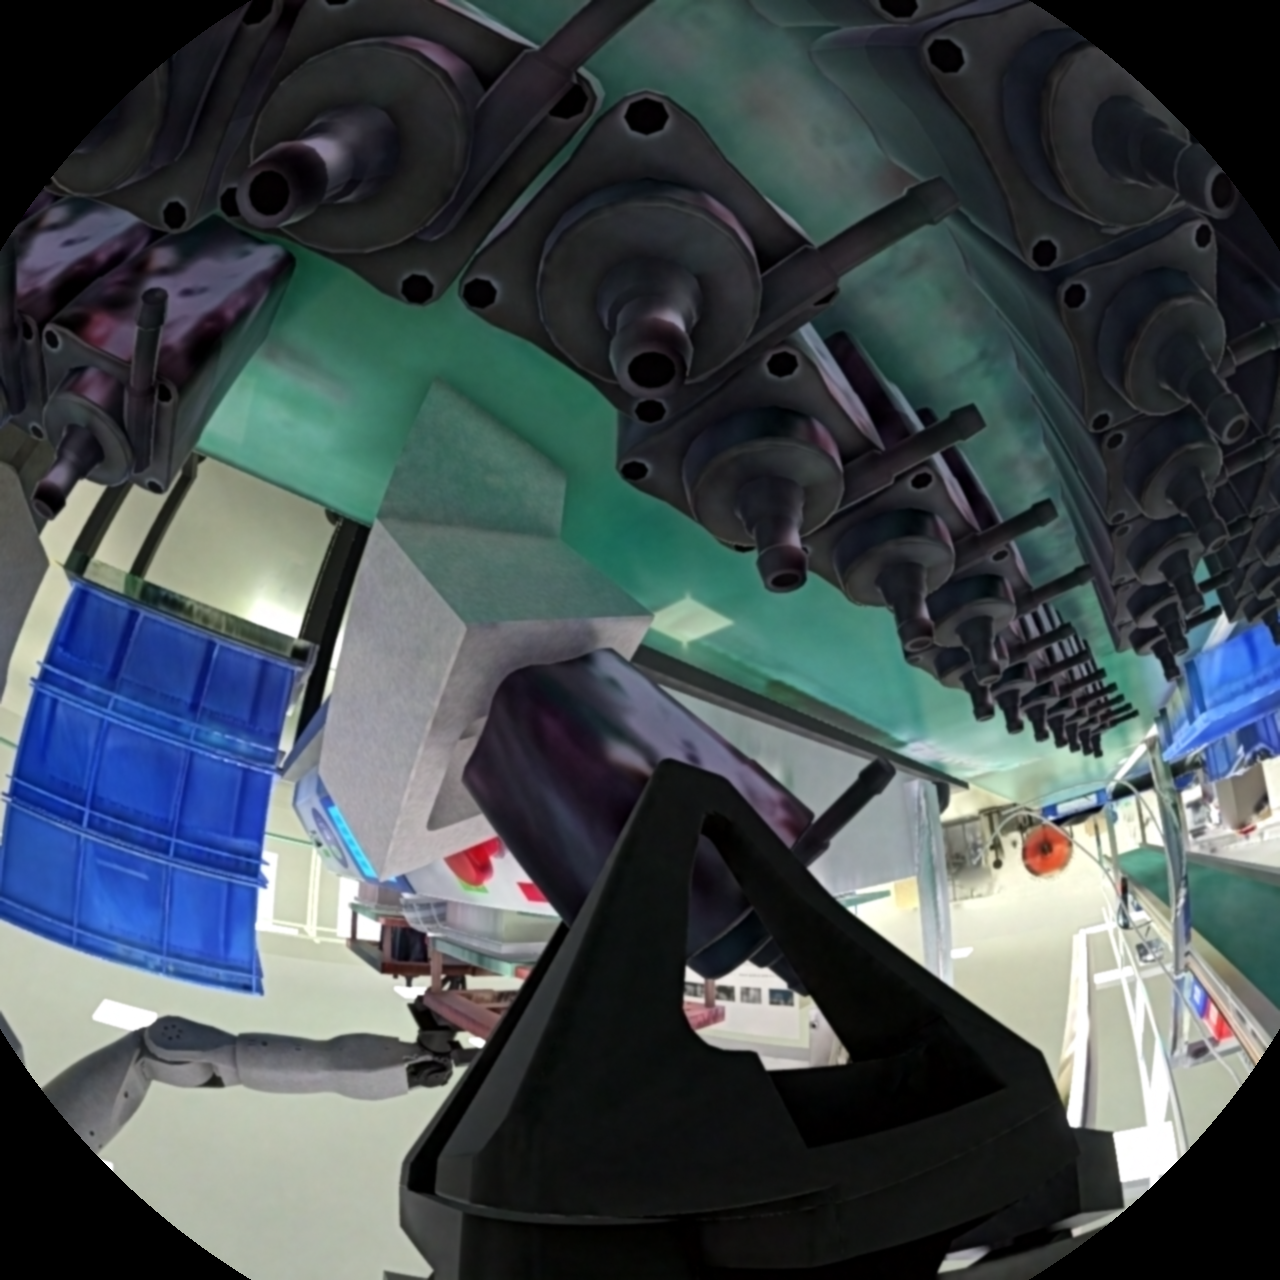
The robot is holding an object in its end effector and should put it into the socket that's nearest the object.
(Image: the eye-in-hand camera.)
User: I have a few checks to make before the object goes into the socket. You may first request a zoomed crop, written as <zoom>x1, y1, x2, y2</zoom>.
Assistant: <zoom>210, 290, 990, 1070</zoom>
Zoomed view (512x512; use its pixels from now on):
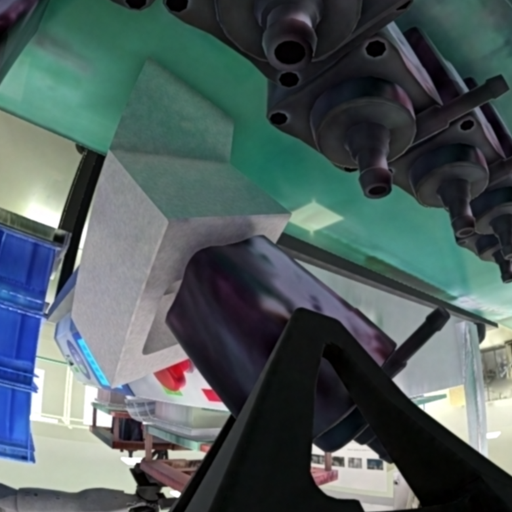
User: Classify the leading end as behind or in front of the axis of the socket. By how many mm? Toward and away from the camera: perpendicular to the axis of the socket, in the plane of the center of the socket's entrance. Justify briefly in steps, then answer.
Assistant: Leading end at (214, 278), socket at (194, 311)
Gap along the axis ≈ 4.0 mm
Pushed straight in, it lands at (208, 271)
Its miss has a component of 21.3 px toward the viewer
Scale that way ≈ 1.15 px/mm
Offset = 21.3 / 1.15 = 18.5 mm
So: 18.5 mm in front
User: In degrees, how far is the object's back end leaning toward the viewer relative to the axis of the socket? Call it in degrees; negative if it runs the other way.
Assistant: -3
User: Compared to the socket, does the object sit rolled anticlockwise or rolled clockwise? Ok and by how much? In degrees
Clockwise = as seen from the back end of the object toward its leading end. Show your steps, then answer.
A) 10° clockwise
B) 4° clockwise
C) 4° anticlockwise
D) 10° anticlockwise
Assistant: Across its leading end, its midline runs from (198, 311) to (234, 238)
Matched to the socket, that would run from (196, 312) to (236, 238)
So it's rolled about 4° anticlockwise
So: C
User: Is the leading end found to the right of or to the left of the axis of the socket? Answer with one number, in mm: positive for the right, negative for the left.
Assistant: 14.5
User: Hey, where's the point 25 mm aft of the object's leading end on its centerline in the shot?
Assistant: (260, 327)
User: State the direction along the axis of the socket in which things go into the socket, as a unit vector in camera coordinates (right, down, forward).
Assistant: [-0.69, -0.59, 0.41]
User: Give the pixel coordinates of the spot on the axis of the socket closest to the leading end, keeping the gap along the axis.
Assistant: (200, 318)
